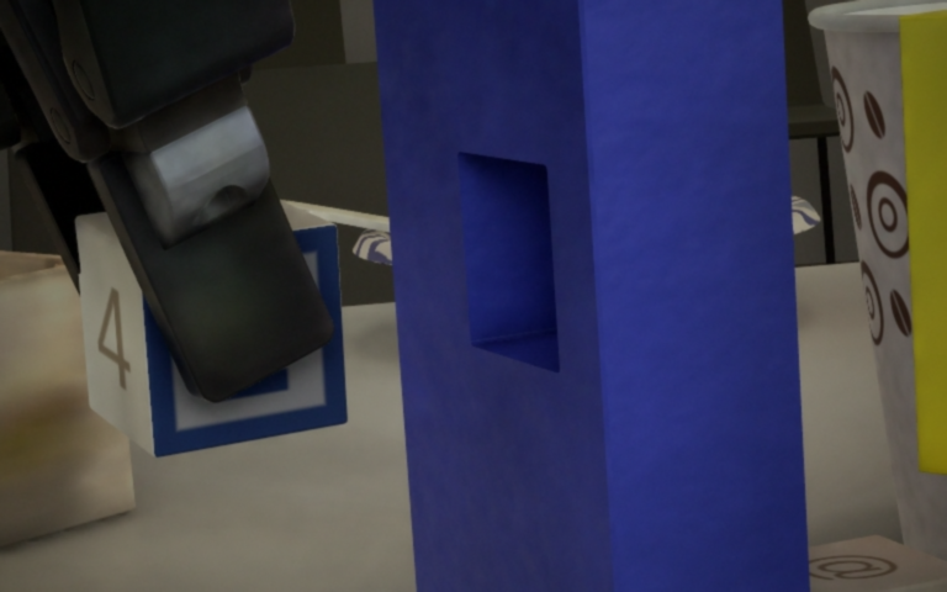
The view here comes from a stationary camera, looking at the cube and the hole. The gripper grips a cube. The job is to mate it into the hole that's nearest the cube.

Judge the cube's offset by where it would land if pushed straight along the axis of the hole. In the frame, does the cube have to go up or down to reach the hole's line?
It has to go up in the frame.

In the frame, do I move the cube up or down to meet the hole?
up

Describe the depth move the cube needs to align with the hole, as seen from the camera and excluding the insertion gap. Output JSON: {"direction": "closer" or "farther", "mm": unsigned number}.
{"direction": "closer", "mm": 2.5}

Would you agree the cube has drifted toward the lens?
No

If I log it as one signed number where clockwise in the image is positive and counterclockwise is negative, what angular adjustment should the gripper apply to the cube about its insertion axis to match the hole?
-5°
